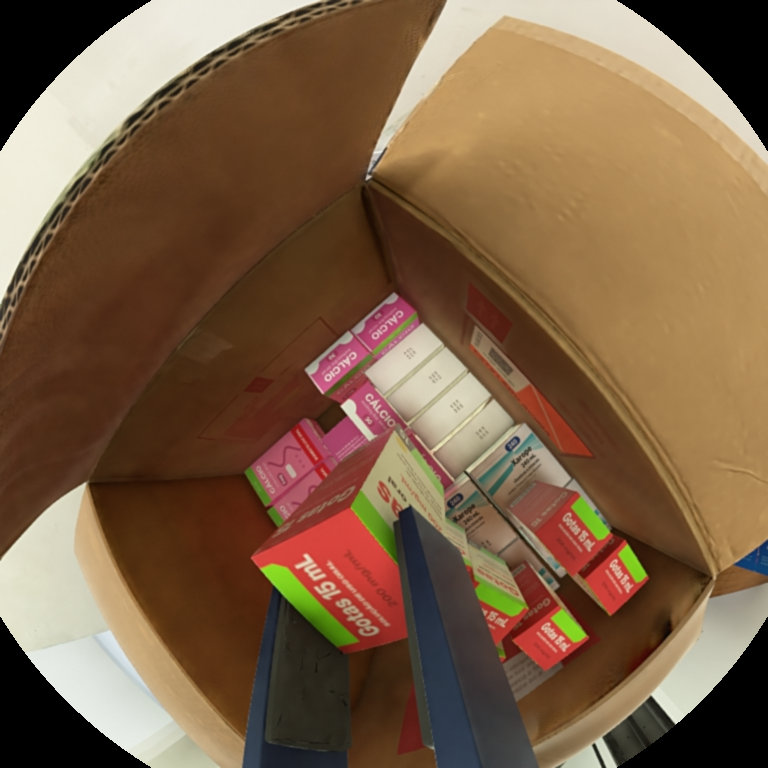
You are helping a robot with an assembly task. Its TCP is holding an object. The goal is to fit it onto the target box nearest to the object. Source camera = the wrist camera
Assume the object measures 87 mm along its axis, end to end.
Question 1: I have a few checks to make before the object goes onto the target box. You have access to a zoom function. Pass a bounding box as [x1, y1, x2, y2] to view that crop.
[180, 320, 530, 670]
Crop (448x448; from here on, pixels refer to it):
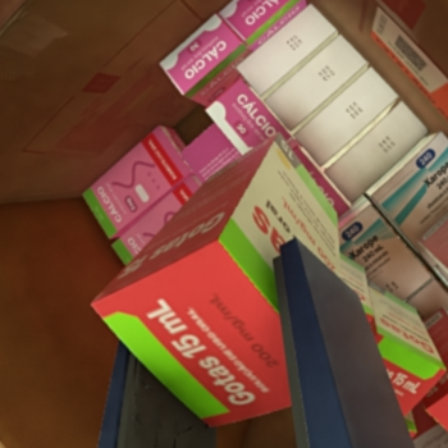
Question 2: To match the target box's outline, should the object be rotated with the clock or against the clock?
against
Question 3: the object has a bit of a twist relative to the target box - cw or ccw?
cw
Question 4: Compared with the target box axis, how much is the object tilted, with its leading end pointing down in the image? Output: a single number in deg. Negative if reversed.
-17
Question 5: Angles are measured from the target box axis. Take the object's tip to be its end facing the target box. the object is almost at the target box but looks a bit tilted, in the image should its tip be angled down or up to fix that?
its tip should be angled down.
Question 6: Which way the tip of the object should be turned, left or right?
It should be turned to the right.
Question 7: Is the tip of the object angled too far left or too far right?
Too far left
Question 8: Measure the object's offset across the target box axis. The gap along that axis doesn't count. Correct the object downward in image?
Yes
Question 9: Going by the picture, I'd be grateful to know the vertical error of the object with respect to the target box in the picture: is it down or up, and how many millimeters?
Up, 5.5 mm
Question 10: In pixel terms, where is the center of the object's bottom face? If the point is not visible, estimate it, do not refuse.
(272, 195)
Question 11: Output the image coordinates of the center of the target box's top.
(304, 193)
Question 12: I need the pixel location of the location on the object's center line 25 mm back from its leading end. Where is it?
(263, 222)
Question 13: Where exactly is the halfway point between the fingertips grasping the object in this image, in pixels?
(239, 316)
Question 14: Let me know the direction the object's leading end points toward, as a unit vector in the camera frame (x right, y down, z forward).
[0.15, -0.07, 0.99]
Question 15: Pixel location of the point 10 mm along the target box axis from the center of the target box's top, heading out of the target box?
(303, 194)
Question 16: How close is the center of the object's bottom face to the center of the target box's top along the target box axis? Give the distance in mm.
Can't tell exactly from nearly end-on: about 111 to 138 mm. A look from the side would help.
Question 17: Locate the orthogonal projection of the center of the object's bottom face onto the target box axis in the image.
(275, 210)
